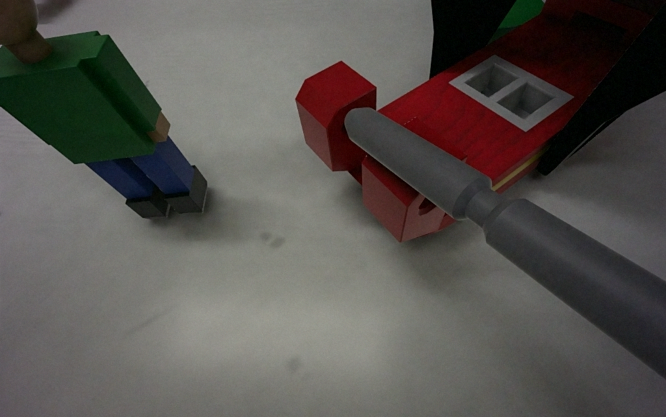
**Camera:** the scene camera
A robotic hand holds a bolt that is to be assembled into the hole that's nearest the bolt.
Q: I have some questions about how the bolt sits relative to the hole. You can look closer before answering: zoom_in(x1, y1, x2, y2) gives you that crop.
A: zoom_in(210, 10, 460, 260)
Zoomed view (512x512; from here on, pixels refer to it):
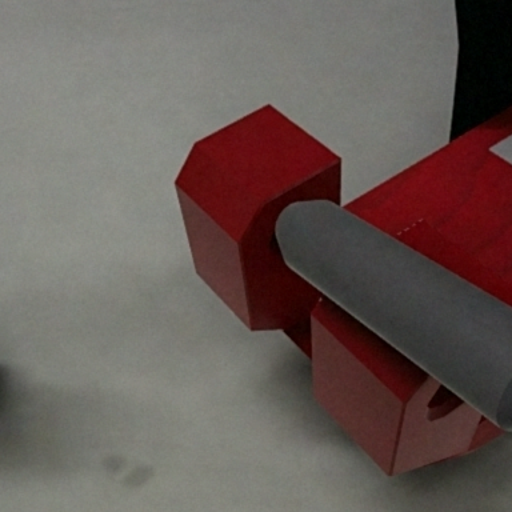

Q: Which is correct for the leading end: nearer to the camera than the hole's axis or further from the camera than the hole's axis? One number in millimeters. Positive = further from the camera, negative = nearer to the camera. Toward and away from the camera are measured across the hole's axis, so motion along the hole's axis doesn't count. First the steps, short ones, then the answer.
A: Leading end at (293, 223), hole at (298, 239)
Gap along the axis ≈ 5.8 mm
Pushed straight in, it lands at (262, 196)
Its miss has a component of 54.8 px nearer to the camera
Scale that way ≈ 5.0 px/mm
Offset = 54.8 / 5.0 = 11.0 mm
So: -11.0

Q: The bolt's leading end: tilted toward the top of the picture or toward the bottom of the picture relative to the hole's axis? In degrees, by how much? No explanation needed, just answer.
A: Down, 5 degrees

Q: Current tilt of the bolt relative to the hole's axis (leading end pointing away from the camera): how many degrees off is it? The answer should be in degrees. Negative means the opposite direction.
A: 14

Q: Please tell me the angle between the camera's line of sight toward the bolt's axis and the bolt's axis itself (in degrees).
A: 40 degrees

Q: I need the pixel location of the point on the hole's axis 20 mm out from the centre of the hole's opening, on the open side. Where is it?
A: (405, 334)

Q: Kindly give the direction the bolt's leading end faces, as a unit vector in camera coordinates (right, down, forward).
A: [-0.49, -0.55, 0.68]

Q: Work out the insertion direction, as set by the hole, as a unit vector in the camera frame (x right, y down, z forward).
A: [-0.58, -0.67, 0.46]

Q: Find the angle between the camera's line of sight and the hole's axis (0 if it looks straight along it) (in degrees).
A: 55 degrees
